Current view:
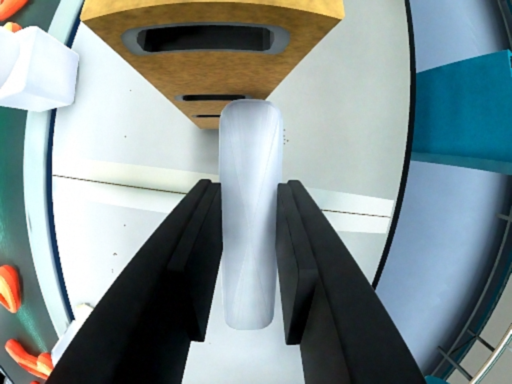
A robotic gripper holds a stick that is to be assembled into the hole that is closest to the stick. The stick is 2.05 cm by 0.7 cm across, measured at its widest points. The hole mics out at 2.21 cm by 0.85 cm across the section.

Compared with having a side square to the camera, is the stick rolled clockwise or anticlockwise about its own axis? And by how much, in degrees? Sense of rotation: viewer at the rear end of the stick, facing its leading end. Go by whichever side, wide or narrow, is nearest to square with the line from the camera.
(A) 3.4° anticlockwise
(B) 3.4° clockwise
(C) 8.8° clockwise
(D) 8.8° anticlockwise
B
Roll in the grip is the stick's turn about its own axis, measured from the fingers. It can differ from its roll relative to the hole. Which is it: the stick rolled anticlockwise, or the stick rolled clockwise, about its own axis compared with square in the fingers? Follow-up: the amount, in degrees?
4.9° clockwise
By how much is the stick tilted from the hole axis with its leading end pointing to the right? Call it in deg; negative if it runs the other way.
+0.2
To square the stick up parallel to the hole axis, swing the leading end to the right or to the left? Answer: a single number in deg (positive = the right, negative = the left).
-0.2
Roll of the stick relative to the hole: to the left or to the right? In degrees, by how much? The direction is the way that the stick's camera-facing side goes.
3.6° left
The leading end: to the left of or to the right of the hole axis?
Right
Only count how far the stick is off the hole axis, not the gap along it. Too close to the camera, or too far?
Too close.
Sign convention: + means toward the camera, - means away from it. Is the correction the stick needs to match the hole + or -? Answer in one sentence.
The correction is -.
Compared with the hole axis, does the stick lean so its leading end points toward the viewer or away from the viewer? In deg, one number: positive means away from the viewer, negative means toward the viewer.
+1.2
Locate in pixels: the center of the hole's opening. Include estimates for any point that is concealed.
x=213, y=97
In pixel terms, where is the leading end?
x=252, y=99
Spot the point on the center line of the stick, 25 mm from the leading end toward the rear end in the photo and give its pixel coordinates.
x=250, y=175
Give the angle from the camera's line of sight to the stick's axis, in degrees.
76.0
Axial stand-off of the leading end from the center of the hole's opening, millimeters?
1.3 mm
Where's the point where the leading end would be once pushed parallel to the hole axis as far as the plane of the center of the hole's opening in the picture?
x=252, y=95
